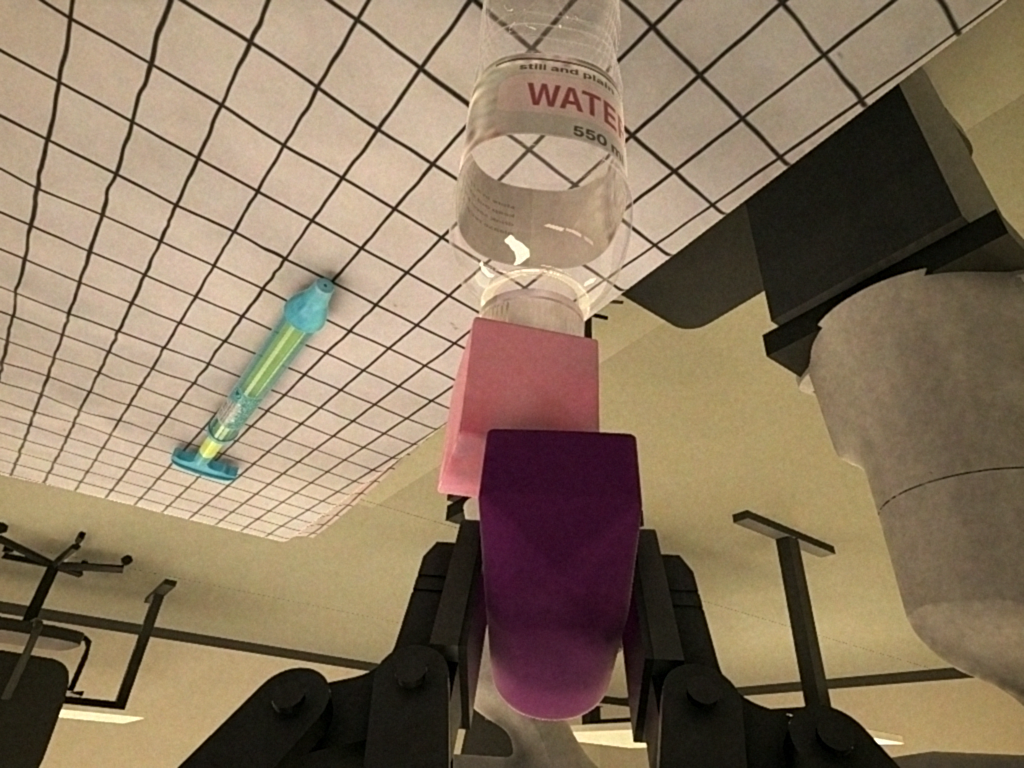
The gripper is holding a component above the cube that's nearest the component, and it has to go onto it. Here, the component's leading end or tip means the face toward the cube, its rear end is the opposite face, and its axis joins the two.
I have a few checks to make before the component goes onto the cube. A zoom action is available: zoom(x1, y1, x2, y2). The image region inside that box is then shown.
zoom(320, 298, 790, 768)
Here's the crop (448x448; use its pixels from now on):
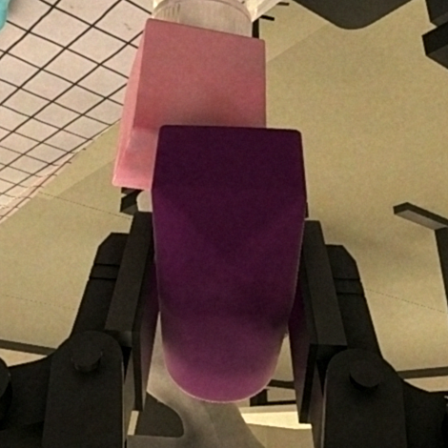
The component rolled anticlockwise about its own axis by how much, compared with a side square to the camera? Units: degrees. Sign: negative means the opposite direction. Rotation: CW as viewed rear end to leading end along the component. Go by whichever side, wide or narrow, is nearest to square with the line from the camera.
-1
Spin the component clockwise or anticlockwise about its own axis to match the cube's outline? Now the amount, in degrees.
15° clockwise
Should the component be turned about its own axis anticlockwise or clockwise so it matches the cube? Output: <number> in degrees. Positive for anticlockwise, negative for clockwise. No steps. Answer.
-15
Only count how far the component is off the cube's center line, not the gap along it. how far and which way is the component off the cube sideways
11.0 mm right
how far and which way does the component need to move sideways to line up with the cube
11.0 mm left
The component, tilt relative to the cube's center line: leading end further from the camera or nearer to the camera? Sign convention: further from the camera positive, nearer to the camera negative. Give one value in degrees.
13
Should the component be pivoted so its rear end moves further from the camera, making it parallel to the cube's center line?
Yes
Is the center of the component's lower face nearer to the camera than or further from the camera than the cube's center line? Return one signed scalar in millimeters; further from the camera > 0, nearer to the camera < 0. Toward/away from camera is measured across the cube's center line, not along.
0.2
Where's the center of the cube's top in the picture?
(183, 170)
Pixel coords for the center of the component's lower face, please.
(225, 207)
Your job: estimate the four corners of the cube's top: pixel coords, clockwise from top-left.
(131, 128), (268, 151), (225, 203), (110, 186)
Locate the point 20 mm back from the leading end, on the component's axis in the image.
(222, 280)
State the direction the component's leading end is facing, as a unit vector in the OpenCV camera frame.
[0.08, -0.70, 0.71]
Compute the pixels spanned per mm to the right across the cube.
3.8
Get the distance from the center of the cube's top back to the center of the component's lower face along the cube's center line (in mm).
9.6
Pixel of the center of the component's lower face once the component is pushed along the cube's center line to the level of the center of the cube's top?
(225, 172)
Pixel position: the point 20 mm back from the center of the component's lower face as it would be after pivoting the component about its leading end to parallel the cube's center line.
(223, 288)
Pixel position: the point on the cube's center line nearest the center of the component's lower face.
(181, 204)
